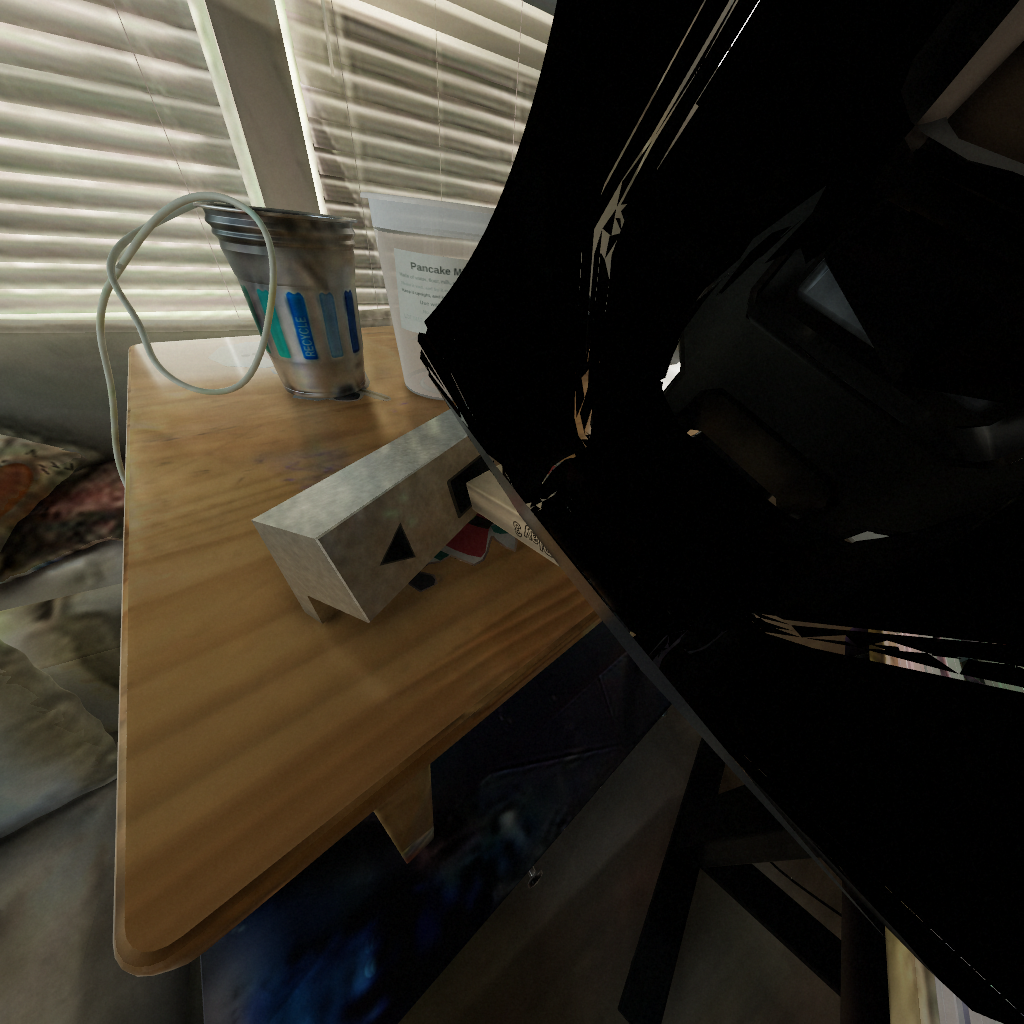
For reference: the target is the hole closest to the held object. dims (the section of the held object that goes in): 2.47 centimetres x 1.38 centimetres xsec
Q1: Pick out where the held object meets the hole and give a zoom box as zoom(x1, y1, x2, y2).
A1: zoom(400, 410, 520, 530)
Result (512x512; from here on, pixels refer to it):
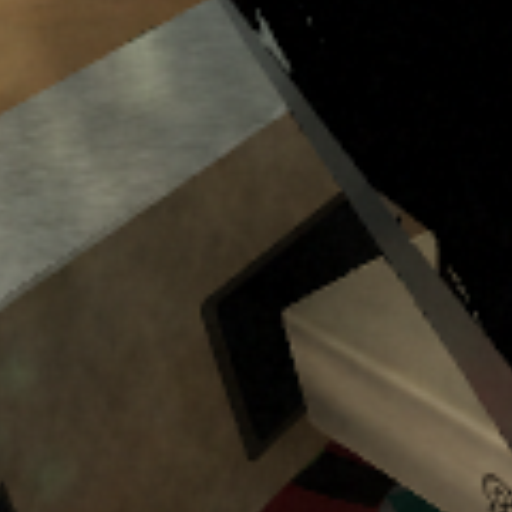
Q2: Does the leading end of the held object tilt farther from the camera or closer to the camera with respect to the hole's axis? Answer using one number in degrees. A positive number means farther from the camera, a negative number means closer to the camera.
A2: 15
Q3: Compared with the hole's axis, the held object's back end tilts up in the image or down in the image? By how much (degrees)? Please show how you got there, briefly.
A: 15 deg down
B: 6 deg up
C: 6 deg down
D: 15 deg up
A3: Leading end at (392, 312)
10 mm back along its center line: (456, 347)
If it were straight, that would be at (478, 321)
The difference has a component of 27.6 px down in the image
At about 10.44 px/mm, that's 27.6 / 10.44 = 2.6 mm
Its back end leans asin(2.6 / 10) = 15° that way, so its leading end points up in the image
Final answer: A
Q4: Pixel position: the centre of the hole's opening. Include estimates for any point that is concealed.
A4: (313, 310)
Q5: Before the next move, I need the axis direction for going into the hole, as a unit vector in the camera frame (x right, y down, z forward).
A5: [-0.86, -0.13, 0.49]
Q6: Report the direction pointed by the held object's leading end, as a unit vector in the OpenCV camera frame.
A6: [-0.65, -0.39, 0.65]
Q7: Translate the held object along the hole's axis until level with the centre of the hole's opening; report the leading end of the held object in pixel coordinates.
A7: (317, 304)
